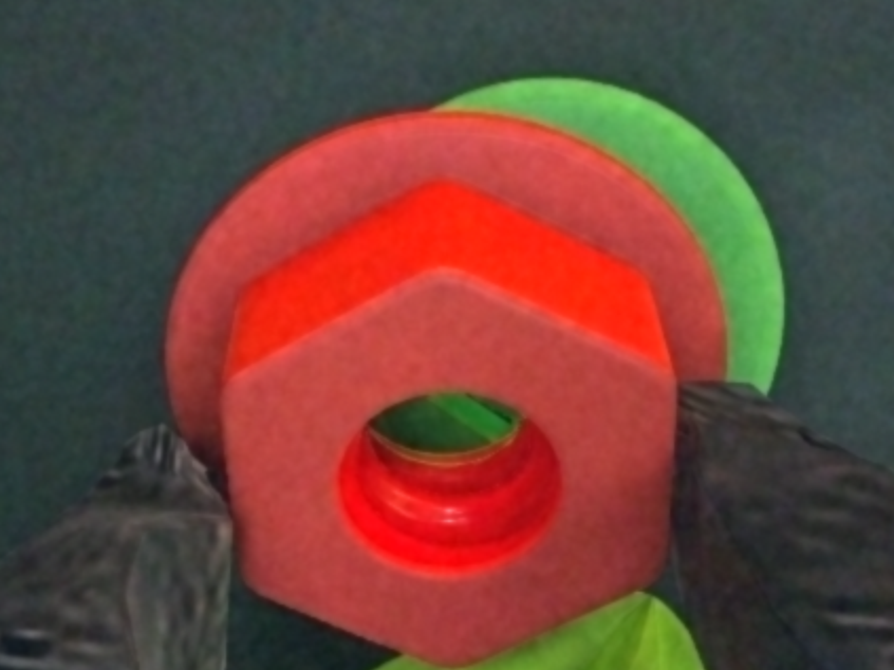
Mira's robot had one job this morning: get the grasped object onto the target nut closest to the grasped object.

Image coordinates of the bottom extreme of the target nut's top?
[544, 548]
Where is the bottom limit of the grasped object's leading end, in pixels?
[439, 576]
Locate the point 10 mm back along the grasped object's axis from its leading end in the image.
[447, 455]
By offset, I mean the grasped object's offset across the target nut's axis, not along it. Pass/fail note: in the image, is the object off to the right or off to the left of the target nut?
Off to the left
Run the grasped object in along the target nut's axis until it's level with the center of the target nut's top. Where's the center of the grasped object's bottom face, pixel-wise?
[440, 323]
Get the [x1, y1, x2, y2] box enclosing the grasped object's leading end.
[168, 104, 723, 574]
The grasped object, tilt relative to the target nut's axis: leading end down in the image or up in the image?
Up
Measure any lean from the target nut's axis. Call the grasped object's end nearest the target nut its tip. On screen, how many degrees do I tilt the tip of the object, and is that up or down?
21°, down
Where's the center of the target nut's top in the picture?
[548, 317]
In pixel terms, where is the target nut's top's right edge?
[789, 318]
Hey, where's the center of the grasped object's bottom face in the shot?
[444, 361]
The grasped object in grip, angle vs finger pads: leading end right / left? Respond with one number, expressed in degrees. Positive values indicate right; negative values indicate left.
0
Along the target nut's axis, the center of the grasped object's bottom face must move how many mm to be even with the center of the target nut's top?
Hard to tell when looking along the axis: about 10 to 21 mm. A side view would settle it.
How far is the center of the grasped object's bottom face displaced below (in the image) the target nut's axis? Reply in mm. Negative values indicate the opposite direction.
0
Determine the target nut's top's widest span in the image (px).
478 px
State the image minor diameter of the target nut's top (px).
463 px
